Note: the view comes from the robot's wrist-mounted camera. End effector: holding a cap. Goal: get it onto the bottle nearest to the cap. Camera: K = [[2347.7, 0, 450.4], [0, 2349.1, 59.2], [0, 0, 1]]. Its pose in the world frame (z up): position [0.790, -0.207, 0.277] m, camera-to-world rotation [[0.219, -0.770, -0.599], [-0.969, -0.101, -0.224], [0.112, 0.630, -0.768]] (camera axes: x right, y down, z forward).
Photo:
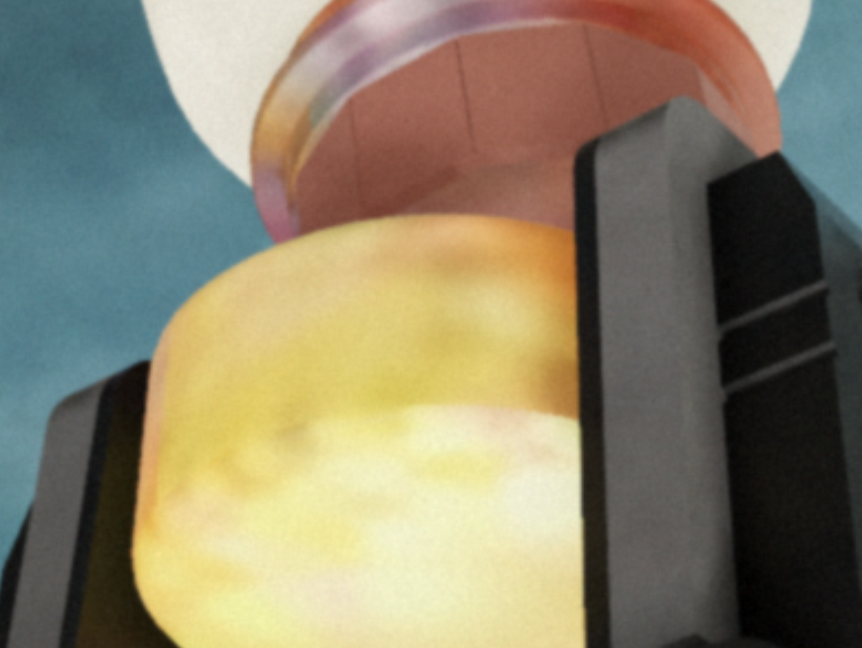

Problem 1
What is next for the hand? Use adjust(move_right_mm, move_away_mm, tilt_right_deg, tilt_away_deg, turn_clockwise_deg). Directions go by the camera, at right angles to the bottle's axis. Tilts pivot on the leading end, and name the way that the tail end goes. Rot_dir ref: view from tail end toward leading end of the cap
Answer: adjust(7.4, 1.5, 8, -7, 0)
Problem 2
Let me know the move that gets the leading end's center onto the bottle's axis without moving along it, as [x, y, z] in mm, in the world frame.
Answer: [1.2, -7.4, 0.0]
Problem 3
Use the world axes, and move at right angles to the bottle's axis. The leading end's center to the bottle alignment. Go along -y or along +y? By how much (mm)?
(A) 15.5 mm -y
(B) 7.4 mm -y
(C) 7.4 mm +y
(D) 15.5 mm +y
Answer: B
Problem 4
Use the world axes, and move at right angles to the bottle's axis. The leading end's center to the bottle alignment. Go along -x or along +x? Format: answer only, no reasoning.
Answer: +x
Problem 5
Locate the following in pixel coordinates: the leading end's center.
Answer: (446, 378)
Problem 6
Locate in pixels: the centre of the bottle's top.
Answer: (547, 321)
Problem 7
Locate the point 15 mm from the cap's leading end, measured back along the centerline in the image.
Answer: (441, 579)
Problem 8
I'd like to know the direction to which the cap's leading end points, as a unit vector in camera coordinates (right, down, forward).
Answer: [0.02, -0.73, 0.68]
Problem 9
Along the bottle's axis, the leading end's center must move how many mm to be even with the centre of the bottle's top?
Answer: 4.9 mm
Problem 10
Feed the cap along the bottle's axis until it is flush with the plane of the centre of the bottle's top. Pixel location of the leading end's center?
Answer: (438, 325)
